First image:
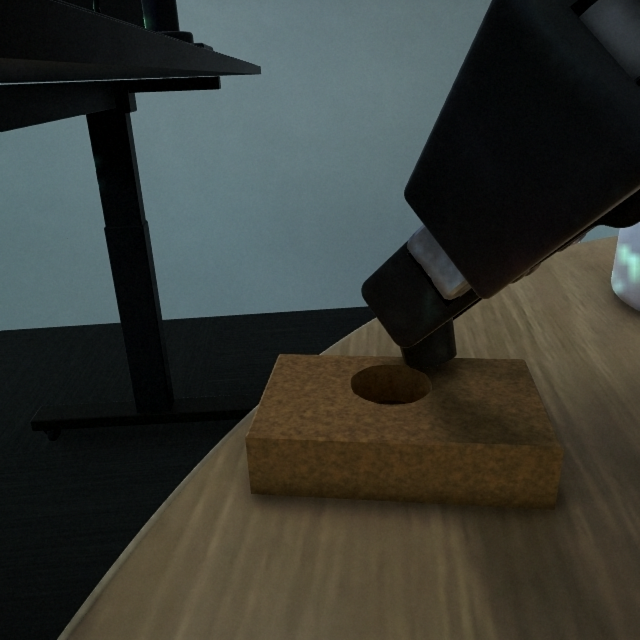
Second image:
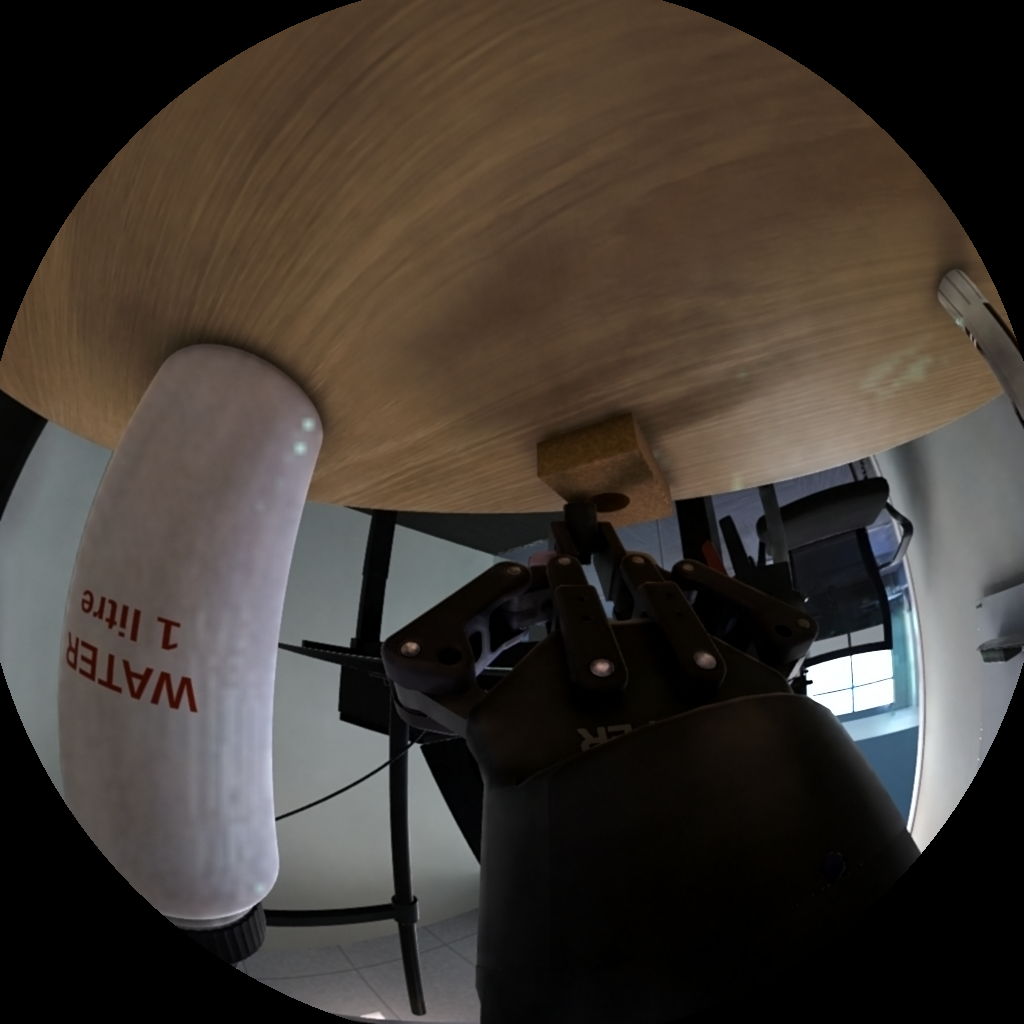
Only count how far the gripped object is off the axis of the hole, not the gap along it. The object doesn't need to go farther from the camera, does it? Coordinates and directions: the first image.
No, it doesn't.

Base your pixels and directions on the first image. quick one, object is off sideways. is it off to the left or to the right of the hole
to the right

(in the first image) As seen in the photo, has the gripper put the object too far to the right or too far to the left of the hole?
It has put it too far to the right.

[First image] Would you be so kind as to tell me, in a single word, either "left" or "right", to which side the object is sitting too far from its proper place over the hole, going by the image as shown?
right

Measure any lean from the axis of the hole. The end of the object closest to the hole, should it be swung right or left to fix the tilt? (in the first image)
It should be swung left.

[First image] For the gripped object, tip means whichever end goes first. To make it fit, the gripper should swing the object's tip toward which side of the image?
Left

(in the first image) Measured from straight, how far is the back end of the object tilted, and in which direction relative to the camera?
7°, away from the camera

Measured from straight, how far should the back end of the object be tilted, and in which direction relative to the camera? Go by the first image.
7°, toward the camera

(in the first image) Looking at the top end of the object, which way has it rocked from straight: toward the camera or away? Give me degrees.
Away from the camera, 7°
